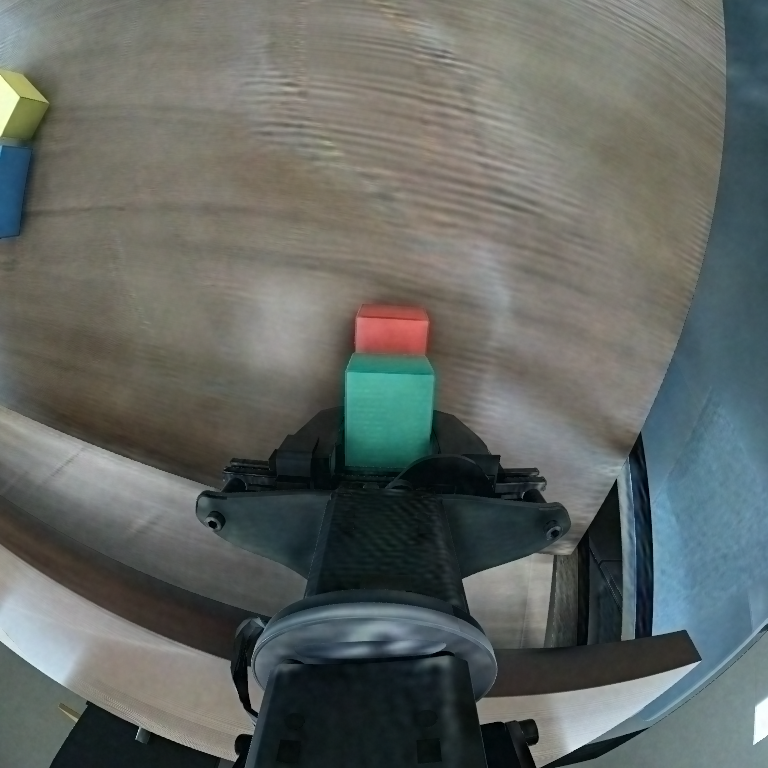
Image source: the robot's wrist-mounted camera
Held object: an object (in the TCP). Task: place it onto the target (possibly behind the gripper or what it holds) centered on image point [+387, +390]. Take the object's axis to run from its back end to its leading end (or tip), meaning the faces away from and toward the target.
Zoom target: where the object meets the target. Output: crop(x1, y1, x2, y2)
crop(210, 270, 530, 590)
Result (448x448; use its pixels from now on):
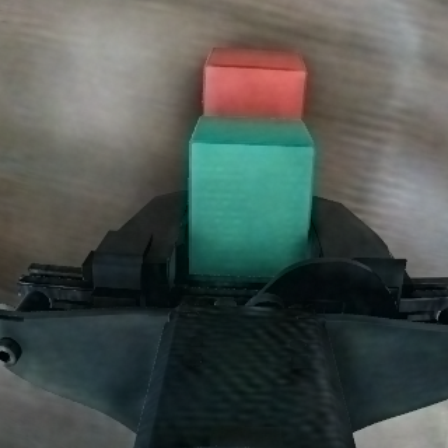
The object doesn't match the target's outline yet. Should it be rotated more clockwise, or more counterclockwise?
It should be rotated more clockwise.
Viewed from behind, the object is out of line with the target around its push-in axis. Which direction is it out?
Counterclockwise
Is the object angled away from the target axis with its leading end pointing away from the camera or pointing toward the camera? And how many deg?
away, 5 degrees
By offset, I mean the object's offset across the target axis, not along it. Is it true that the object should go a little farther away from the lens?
No
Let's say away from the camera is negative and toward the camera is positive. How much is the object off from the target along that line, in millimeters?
-13.2 mm
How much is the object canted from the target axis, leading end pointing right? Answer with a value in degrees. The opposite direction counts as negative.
-1
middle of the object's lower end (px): (247, 216)
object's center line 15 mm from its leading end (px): (247, 238)
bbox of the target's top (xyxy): [196, 62, 309, 260]
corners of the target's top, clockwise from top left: (202, 62), (309, 69), (288, 260), (196, 254)
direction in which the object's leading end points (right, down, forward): [0.01, -0.29, 0.96]
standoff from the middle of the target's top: 5.3 mm
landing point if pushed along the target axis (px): (247, 208)
